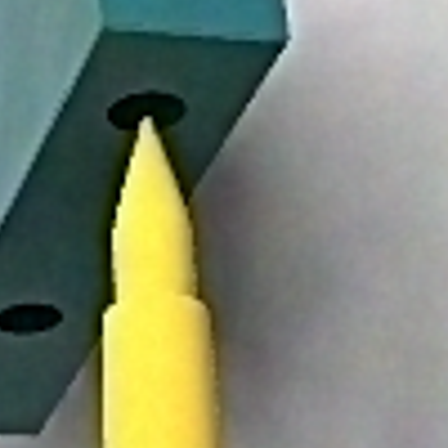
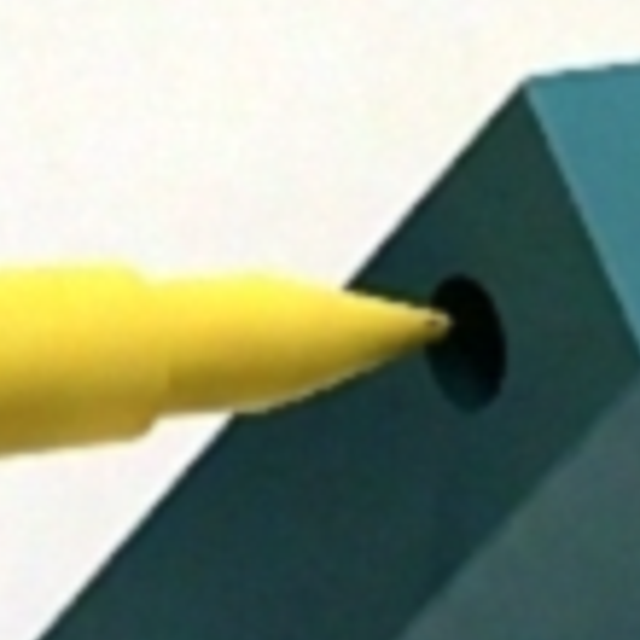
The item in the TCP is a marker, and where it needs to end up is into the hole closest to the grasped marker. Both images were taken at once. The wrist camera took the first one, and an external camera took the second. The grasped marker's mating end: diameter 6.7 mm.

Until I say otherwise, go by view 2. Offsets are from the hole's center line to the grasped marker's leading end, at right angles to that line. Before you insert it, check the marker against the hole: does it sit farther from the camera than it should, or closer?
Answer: Closer
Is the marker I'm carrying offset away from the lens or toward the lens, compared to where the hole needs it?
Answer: It's offset toward the lens.
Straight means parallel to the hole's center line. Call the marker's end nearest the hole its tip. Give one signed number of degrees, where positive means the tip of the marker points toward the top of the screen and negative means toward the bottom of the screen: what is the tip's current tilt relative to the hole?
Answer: -2.7
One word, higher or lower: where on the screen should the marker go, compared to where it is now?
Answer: lower
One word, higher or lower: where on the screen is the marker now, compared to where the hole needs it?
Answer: higher
